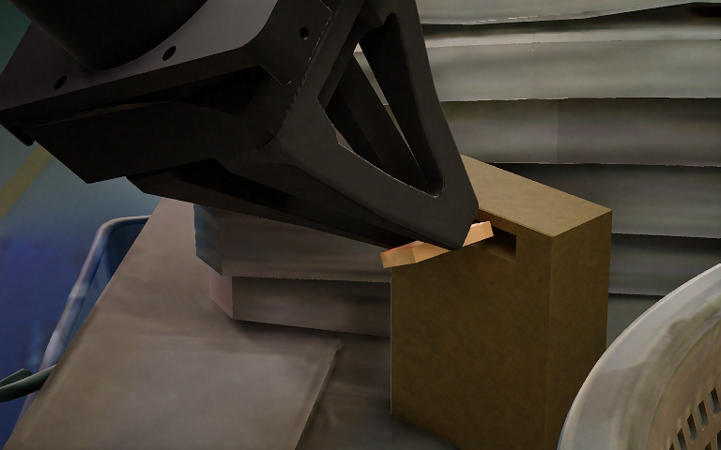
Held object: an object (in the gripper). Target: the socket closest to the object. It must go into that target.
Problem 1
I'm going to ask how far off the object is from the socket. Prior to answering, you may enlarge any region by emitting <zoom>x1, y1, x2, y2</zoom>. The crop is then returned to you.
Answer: <zoom>350, 140, 530, 320</zoom>
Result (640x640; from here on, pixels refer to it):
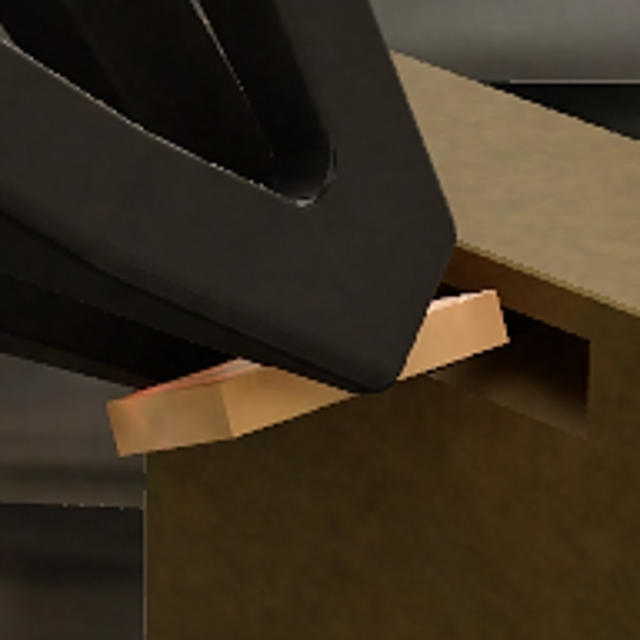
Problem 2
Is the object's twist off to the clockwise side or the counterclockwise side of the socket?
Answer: counterclockwise
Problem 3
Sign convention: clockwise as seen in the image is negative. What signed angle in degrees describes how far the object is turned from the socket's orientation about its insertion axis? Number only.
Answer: 25
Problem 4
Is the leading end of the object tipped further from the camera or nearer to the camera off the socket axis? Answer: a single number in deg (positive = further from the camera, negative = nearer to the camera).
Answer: 3
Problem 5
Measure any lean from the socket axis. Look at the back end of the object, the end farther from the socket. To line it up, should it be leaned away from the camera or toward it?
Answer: Away
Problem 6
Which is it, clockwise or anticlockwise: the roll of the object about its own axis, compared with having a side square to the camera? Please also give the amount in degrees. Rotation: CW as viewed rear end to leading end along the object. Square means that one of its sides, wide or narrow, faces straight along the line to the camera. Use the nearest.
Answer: clockwise, 7°
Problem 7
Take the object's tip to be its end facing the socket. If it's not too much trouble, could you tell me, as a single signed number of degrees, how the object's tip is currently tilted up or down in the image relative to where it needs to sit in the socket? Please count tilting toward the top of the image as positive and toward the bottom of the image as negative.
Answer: -3°
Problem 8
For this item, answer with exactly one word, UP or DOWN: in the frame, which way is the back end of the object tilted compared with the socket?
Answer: UP
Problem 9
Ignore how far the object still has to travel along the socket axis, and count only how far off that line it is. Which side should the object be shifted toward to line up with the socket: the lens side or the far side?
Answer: the lens side
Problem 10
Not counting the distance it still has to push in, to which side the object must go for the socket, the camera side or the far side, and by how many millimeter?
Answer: To the camera side, 1.4 mm.
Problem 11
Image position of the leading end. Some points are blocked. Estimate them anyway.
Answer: [444, 325]
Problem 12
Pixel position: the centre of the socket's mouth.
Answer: [507, 357]
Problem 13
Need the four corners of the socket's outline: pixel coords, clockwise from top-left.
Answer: [428, 277], [589, 340], [586, 439], [427, 375]
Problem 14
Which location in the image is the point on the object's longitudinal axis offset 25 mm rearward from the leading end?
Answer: [202, 408]
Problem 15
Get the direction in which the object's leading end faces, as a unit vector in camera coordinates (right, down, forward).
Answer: [0.70, -0.22, 0.68]
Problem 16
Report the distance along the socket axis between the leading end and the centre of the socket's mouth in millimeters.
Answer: 3.0 mm
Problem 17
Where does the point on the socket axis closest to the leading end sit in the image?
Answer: [478, 370]
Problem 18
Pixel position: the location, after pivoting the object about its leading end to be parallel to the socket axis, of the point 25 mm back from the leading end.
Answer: [197, 434]
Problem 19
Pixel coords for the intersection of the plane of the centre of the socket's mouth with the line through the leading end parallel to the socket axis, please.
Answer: [473, 313]
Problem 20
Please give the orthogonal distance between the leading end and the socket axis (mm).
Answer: 4.1 mm
